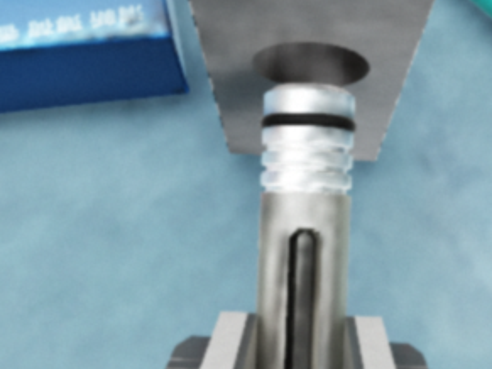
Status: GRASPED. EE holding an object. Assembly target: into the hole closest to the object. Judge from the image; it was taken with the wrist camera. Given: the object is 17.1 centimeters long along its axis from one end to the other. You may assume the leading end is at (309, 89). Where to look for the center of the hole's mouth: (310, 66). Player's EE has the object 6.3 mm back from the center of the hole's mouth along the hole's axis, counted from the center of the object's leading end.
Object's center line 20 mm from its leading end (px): (305, 193)
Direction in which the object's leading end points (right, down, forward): [0.04, -1.00, 0.02]
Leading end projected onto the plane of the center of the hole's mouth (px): (311, 59)

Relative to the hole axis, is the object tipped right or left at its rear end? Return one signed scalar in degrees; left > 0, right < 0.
-1

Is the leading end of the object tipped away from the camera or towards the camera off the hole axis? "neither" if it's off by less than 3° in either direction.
Towards

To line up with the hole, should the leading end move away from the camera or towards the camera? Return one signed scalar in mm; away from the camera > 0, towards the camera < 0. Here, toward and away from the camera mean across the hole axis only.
4
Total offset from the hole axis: 4 mm
